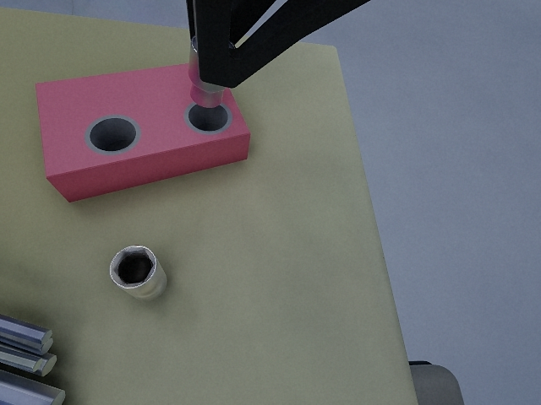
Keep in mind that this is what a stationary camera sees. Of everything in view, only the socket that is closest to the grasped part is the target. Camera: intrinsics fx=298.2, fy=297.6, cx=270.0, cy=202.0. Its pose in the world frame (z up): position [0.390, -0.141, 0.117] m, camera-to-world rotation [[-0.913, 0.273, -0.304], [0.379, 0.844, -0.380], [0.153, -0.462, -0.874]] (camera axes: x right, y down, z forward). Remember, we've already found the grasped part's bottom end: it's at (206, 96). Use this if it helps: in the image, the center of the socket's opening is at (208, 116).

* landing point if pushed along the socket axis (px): (207, 109)
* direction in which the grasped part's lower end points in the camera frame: [-0.30, 0.47, 0.83]
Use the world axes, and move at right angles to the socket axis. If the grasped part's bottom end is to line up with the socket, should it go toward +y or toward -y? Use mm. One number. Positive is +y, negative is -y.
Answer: 4
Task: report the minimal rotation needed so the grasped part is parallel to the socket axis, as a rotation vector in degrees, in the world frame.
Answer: [2, 9, 0]
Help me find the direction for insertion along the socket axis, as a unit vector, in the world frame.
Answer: [0.00, 0.00, -1.00]
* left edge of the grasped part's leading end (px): (189, 93)
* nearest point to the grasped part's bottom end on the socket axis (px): (207, 102)
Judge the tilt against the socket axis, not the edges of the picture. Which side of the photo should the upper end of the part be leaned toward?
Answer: The left.
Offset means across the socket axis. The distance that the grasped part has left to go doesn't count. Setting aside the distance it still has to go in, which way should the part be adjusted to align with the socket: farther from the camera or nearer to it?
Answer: Nearer
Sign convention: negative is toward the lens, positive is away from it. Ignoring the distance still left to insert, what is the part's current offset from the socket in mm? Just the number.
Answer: 4
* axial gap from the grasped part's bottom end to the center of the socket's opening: 8 mm
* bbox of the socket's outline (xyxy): [188, 101, 228, 131]
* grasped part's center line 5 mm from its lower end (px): (207, 87)
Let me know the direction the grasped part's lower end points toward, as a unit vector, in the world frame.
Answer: [0.15, -0.04, -0.99]
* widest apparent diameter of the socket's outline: 40 px
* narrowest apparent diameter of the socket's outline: 29 px
